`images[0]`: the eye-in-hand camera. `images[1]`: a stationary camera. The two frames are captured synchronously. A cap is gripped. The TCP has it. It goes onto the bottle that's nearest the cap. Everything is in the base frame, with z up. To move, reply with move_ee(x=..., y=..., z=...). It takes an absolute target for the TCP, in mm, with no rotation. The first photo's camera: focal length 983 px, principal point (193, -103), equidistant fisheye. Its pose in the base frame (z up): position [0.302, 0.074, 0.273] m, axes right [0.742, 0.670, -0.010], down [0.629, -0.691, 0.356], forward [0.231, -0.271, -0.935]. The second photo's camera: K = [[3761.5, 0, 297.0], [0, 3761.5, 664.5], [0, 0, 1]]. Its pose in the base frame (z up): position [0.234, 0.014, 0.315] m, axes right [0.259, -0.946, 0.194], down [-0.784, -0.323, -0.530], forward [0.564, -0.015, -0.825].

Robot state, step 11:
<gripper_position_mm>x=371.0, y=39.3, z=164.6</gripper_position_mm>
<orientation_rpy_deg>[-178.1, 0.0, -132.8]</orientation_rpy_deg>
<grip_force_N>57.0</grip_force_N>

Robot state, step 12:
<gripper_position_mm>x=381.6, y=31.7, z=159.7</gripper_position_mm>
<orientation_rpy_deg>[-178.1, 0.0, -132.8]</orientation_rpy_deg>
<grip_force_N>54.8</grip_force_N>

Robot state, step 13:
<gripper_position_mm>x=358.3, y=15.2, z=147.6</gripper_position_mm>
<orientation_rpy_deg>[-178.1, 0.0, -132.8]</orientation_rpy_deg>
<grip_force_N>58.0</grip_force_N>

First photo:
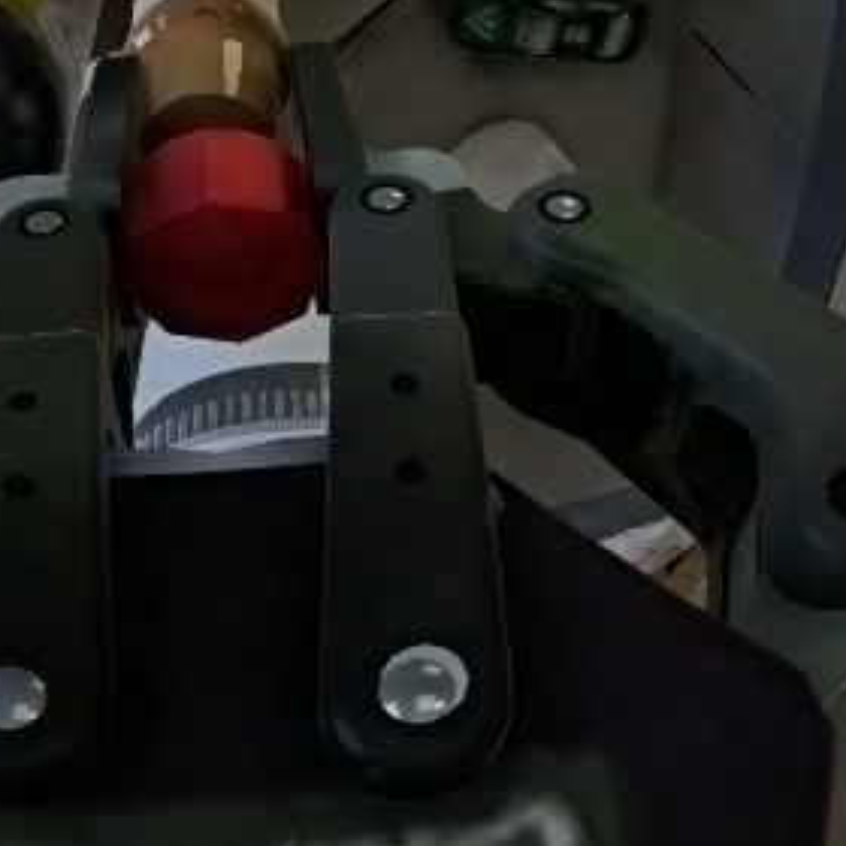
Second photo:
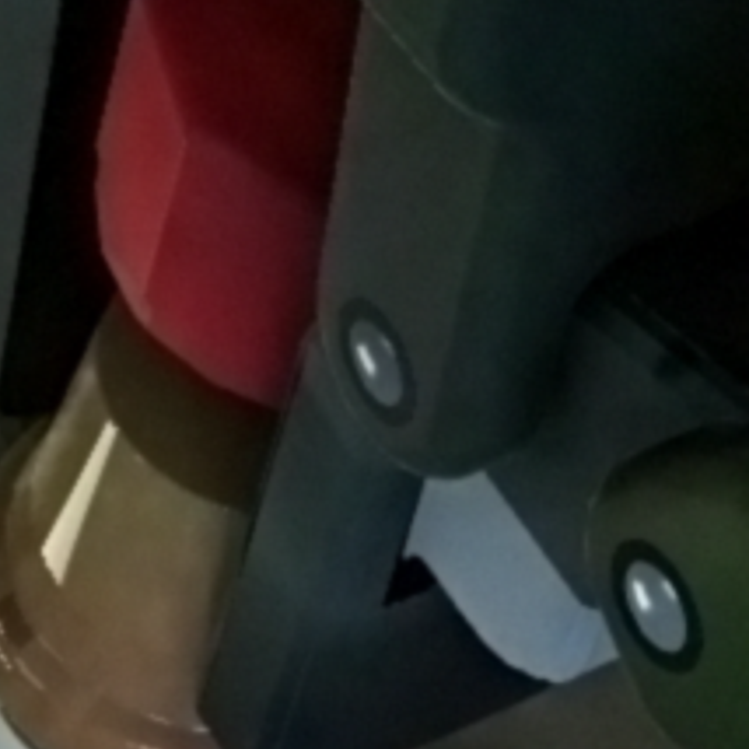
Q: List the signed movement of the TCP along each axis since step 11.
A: x=-12.7, y=-24.1, z=-17.0
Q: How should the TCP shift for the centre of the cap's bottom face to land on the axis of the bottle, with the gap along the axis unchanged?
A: move_ee(x=355.2, y=15.7, z=147.6)
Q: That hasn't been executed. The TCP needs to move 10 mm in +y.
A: move_ee(x=358.3, y=25.2, z=147.6)
